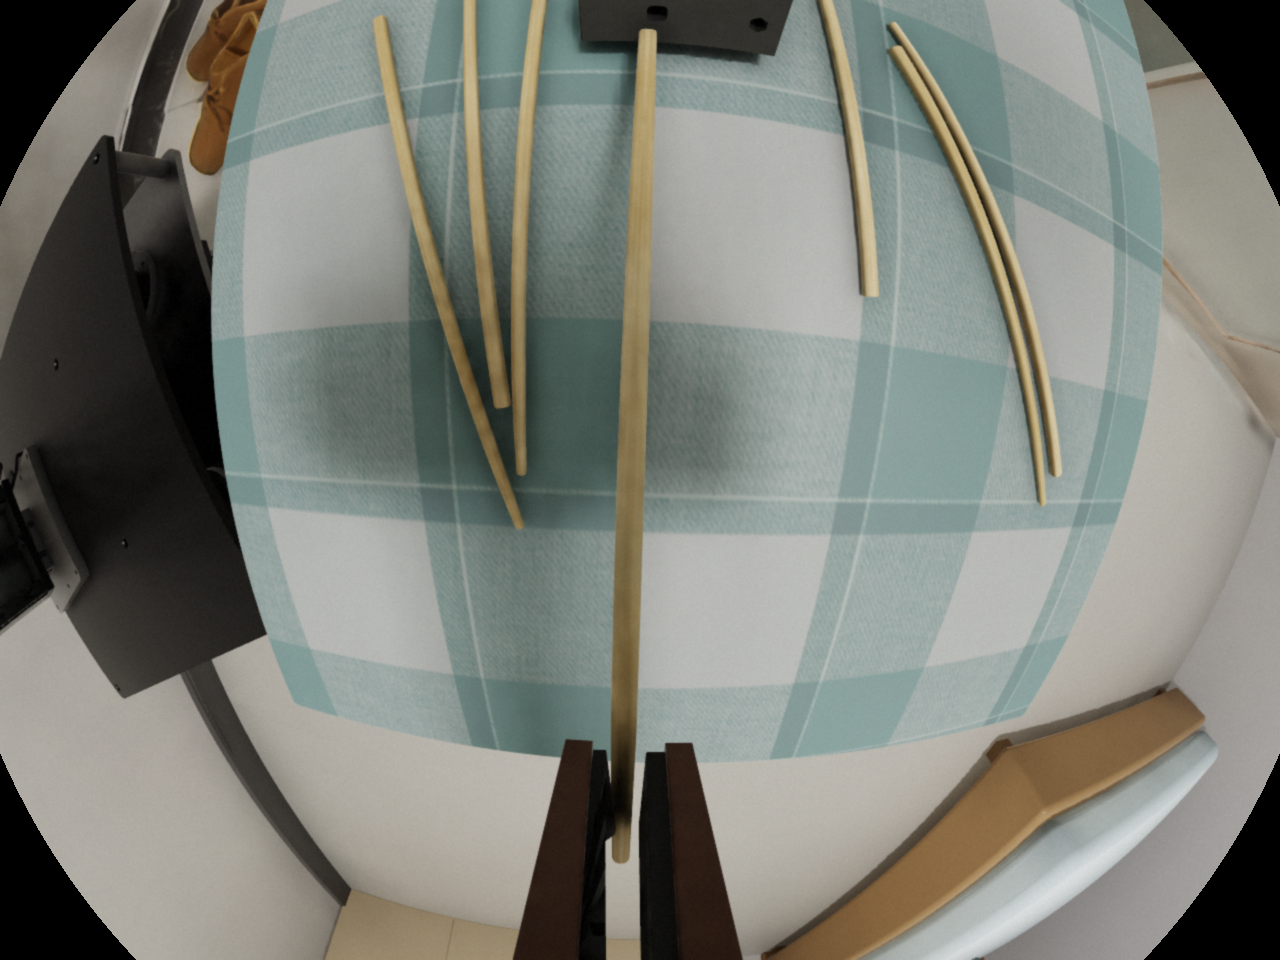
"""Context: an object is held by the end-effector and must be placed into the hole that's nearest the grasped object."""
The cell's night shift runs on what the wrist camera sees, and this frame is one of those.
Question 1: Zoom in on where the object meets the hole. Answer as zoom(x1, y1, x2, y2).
zoom(600, 0, 710, 110)
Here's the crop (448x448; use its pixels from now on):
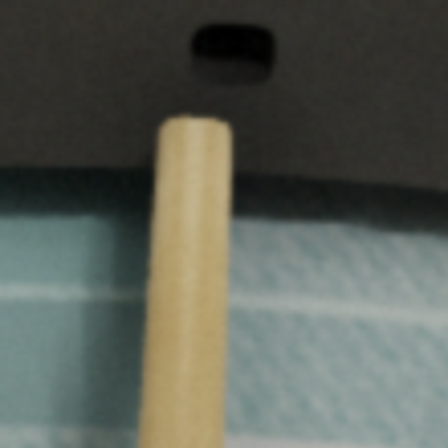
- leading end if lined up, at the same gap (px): [232, 88]
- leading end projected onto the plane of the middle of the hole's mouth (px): [196, 107]
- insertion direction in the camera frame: [0.03, -1.00, 0.07]
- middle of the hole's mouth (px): [232, 55]
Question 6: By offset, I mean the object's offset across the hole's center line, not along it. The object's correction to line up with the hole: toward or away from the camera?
Toward
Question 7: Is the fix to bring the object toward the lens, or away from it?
Toward the lens, 5.2 mm.
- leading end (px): [194, 141]
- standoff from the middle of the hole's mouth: 5.3 mm
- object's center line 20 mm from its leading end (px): [188, 278]
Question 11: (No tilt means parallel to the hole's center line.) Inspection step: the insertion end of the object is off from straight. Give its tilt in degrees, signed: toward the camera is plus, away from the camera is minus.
-2.6°
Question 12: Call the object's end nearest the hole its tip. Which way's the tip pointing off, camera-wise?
Away from the camera.
